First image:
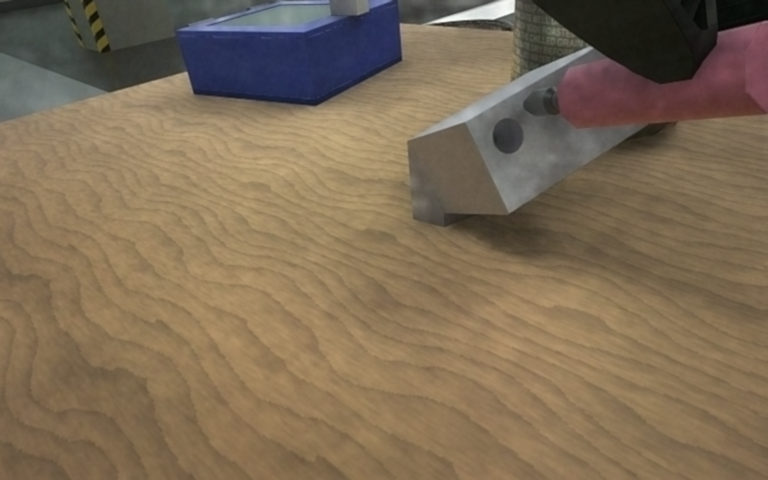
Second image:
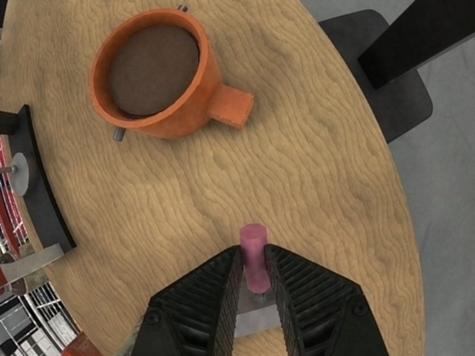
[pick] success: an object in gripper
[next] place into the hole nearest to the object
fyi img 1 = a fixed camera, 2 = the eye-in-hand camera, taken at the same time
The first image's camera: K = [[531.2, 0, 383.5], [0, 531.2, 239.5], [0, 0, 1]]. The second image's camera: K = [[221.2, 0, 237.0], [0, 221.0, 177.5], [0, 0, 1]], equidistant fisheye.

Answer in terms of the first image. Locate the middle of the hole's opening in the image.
(508, 136)
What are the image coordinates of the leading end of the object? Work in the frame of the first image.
(528, 104)
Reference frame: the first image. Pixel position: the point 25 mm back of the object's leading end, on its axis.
(607, 92)
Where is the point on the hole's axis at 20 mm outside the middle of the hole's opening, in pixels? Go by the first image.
(562, 123)
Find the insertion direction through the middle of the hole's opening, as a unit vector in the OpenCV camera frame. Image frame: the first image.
[-0.31, -0.06, 0.95]
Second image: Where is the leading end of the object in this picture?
(260, 302)
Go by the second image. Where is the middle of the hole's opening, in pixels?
(270, 294)
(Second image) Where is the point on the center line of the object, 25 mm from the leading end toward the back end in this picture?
(258, 276)
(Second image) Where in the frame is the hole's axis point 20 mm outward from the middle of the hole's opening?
(270, 276)
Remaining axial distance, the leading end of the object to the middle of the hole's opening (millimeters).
1.1 mm
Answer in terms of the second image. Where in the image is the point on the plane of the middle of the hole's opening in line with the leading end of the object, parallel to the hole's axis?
(260, 303)
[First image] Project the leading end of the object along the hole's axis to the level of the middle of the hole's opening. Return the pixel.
(525, 105)
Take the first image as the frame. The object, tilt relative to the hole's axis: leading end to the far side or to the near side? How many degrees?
near side, 0.7°
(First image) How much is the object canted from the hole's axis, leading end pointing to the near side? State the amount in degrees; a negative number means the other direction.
0.7
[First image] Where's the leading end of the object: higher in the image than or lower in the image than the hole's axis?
higher
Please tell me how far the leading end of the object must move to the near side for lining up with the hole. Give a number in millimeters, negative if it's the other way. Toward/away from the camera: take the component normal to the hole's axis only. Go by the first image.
6.3
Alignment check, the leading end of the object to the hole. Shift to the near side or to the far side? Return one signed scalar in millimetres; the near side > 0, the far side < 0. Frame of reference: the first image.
6.3
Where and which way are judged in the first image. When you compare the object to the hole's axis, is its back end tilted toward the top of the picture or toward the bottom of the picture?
down
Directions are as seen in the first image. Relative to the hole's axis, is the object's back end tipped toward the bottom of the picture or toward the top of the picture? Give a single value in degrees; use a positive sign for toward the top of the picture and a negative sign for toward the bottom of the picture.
-5.2
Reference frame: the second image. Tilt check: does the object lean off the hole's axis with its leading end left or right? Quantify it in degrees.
right, 0.9°
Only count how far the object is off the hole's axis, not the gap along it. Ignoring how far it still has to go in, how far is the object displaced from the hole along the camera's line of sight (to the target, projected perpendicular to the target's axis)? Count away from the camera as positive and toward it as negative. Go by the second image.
-5.9 mm
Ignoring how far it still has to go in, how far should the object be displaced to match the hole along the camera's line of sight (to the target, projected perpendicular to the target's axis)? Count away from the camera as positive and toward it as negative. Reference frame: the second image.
+5.9 mm
